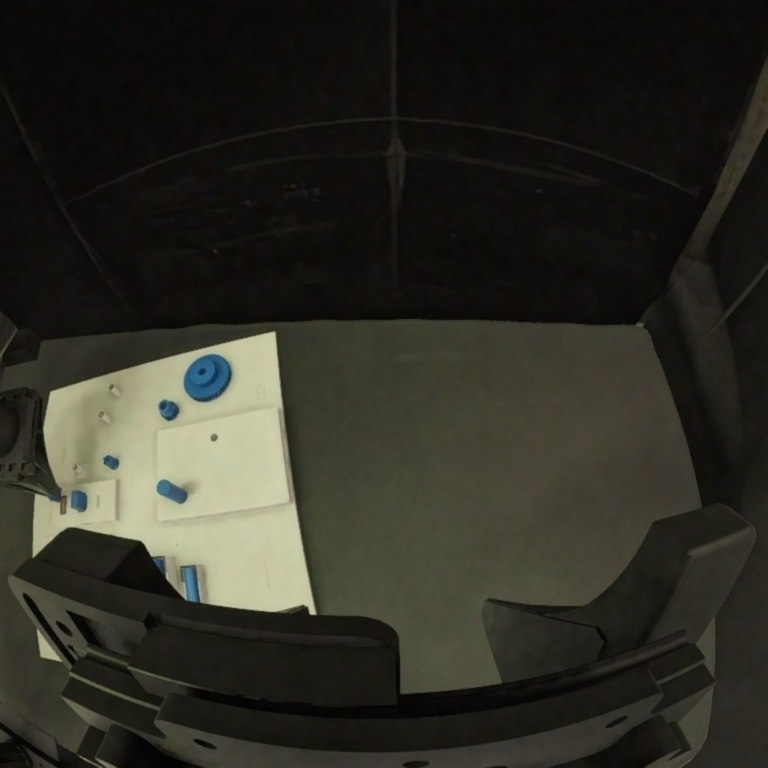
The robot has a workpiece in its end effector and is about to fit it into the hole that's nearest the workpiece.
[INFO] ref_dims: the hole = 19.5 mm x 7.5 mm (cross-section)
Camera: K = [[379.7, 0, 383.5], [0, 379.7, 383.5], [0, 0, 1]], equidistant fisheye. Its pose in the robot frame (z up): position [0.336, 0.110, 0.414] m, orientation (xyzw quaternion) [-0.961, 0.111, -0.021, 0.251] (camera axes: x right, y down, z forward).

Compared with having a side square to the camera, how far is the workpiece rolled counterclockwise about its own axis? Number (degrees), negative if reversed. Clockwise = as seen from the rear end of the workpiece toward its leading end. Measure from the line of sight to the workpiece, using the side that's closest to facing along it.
21.4
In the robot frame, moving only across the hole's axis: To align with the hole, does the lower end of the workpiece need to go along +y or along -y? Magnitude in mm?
9.8 mm -y
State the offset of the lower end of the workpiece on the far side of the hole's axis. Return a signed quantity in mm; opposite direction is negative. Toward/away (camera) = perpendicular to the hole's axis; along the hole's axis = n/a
2.6
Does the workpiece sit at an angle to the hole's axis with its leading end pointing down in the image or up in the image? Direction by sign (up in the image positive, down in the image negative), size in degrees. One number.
-3.8
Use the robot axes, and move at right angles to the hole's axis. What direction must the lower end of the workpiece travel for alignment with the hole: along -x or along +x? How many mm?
0.5 mm -x
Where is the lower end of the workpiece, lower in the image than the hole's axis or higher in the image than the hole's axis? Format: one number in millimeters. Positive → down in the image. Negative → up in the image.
-9.4
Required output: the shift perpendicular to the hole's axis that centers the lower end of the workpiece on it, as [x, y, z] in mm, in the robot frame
[-0.5, -9.8, 0.0]
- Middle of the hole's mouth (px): [63, 505]
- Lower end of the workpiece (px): [59, 495]
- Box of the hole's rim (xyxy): [61, 497, 65, 512]
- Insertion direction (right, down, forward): [0.02, 0.49, 0.87]
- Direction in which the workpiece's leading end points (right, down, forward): [-0.13, 0.53, 0.84]
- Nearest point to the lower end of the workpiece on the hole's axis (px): [58, 503]
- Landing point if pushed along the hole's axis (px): [64, 497]
